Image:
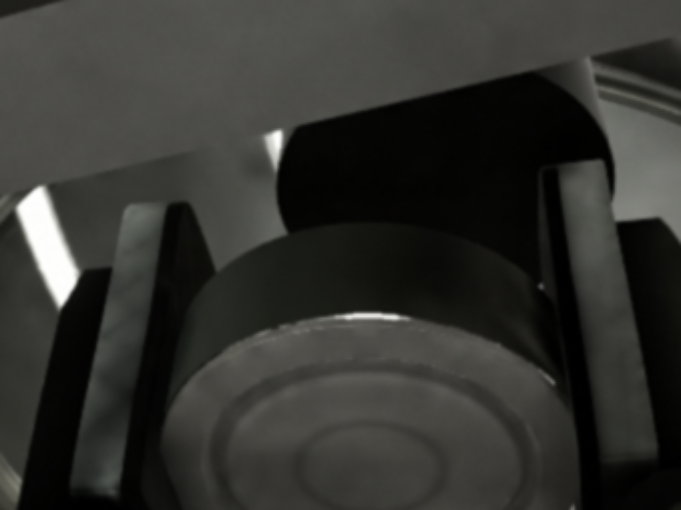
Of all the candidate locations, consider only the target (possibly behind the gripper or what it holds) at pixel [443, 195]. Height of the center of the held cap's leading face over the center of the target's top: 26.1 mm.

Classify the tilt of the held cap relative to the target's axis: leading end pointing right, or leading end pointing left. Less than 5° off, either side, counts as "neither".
neither
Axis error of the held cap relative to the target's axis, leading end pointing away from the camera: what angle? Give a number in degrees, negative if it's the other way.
2
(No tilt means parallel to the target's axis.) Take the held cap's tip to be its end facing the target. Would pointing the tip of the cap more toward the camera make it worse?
No
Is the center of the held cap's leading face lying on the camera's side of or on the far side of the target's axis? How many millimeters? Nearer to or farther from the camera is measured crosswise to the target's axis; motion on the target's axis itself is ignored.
0 mm
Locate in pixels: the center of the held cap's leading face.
(371, 369)
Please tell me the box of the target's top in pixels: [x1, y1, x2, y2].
[276, 57, 616, 309]
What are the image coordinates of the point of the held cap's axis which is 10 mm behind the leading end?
(370, 447)
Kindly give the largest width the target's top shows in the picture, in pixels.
341 px
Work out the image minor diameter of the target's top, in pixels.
251 px
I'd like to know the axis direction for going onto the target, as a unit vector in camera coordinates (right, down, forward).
[0.04, -0.67, 0.74]
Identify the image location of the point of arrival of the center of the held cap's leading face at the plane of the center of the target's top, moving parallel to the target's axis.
(372, 199)
